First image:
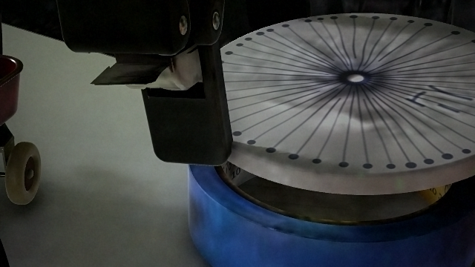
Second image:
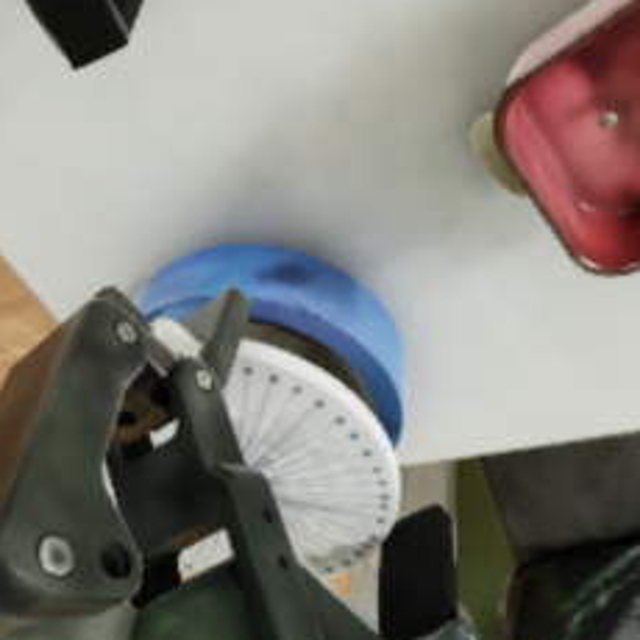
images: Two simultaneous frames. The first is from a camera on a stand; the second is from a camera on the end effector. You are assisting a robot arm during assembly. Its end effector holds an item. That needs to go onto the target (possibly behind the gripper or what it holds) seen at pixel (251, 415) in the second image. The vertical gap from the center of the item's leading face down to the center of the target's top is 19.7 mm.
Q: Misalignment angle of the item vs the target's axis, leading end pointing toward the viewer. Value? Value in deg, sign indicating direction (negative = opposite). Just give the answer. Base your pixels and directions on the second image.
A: -5.6
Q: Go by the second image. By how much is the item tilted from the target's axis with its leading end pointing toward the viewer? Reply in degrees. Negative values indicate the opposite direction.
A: -5.6
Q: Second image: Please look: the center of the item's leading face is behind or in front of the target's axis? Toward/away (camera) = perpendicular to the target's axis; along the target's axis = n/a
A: Behind
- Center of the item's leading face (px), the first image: [358, 101]
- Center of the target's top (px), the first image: [336, 156]
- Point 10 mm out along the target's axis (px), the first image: [338, 128]
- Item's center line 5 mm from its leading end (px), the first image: [359, 87]
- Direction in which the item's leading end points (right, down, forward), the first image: [0.06, 0.85, 0.52]
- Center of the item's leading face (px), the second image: [231, 470]
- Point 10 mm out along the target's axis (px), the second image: [245, 438]
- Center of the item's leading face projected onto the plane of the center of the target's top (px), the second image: [243, 424]
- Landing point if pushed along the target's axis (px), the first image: [353, 157]
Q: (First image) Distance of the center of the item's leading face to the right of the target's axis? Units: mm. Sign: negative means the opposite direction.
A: 5
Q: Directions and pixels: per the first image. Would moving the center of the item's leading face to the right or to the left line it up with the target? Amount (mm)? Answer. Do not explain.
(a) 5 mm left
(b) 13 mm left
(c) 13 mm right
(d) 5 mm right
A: a
